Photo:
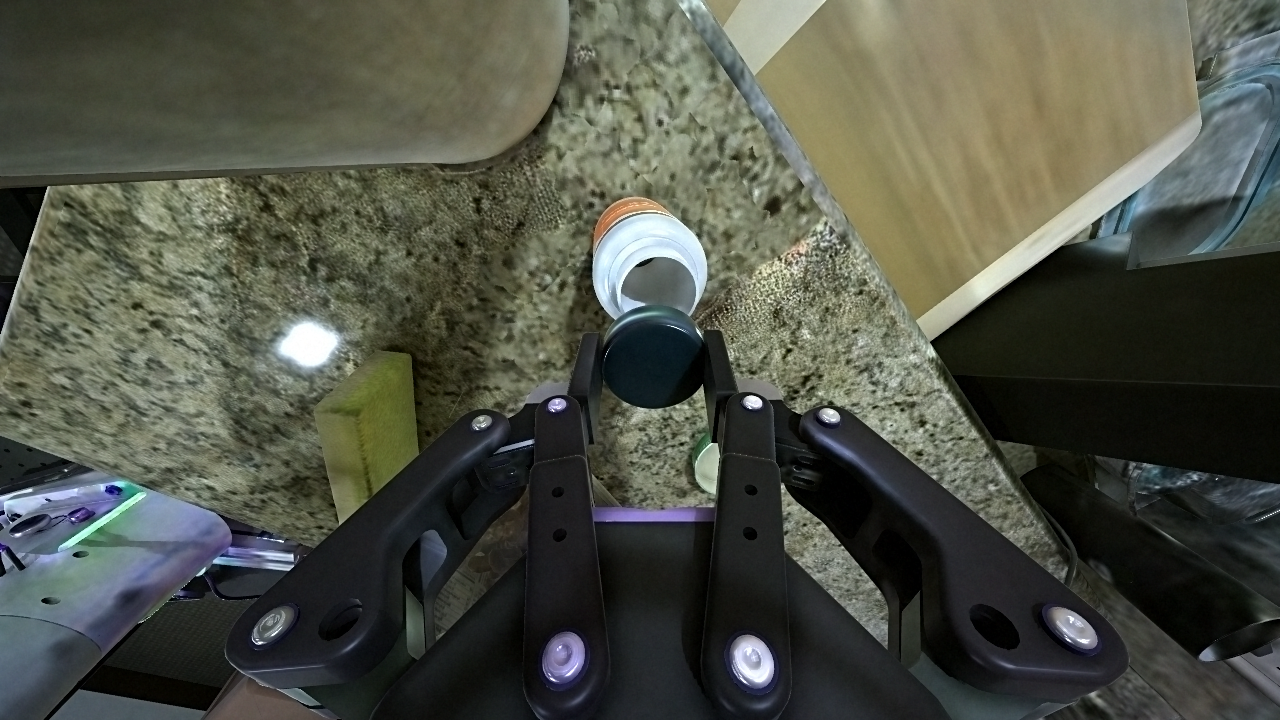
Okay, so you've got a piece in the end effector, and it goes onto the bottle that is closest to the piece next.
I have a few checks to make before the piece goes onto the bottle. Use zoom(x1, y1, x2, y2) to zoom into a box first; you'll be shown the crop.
zoom(520, 200, 780, 460)
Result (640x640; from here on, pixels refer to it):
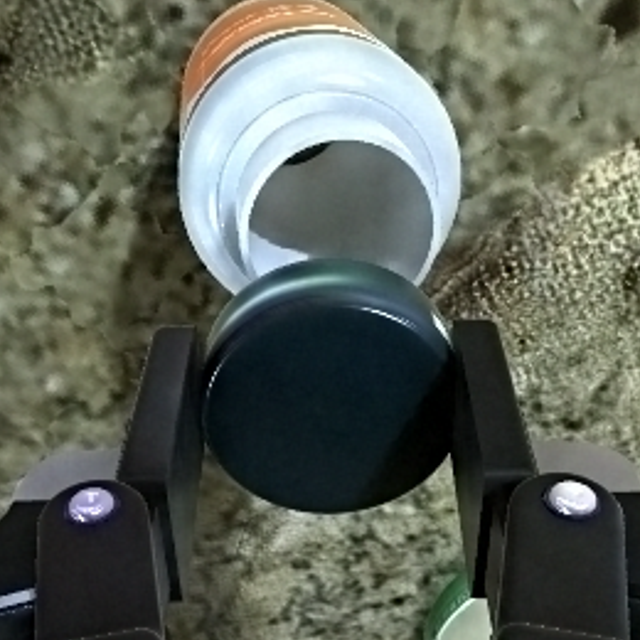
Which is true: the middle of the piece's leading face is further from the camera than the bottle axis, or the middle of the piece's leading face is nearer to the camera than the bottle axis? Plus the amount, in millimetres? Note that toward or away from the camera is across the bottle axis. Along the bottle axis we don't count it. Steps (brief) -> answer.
Leading end at (328, 369), bottle at (341, 234)
Gap along the axis ≈ 5.1 mm
Pushed straight on, it lands at (324, 355)
Its miss has a component of 108.6 px further from the camera
Scale that way ≈ 5.69 px/mm
Offset = 108.6 / 5.69 = 19.1 mm
=> 19.1 mm further
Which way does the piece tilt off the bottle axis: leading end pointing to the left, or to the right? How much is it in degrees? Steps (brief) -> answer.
Leading end at (328, 369)
10 mm back along its center line: (331, 405)
If it were straight, that would be at (337, 399)
The difference has a component of 7.7 px to the left
At about 6.58 px/mm, that's 7.7 / 6.58 = 1.2 mm
Its back end leans asin(1.2 / 10) = 7° that way, so its leading end points to the right
=> 7° right
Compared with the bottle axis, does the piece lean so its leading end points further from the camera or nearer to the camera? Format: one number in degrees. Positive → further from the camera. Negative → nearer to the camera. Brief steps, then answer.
Leading end at (328, 369)
10 mm back along its center line: (331, 405)
If it were straight, that would be at (337, 399)
The difference has a component of 3.2 px further from the camera
At about 5.67 px/mm, that's 3.2 / 5.67 = 0.6 mm
Its back end leans asin(0.6 / 10) = 3° that way, so its leading end points nearer to the camera
=> -3
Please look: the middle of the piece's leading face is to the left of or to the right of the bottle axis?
Left
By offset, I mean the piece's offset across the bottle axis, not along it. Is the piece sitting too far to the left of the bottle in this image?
Yes
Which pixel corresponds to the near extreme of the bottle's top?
(309, 136)
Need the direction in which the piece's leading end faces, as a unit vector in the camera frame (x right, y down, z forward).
[-0.01, -0.56, 0.83]
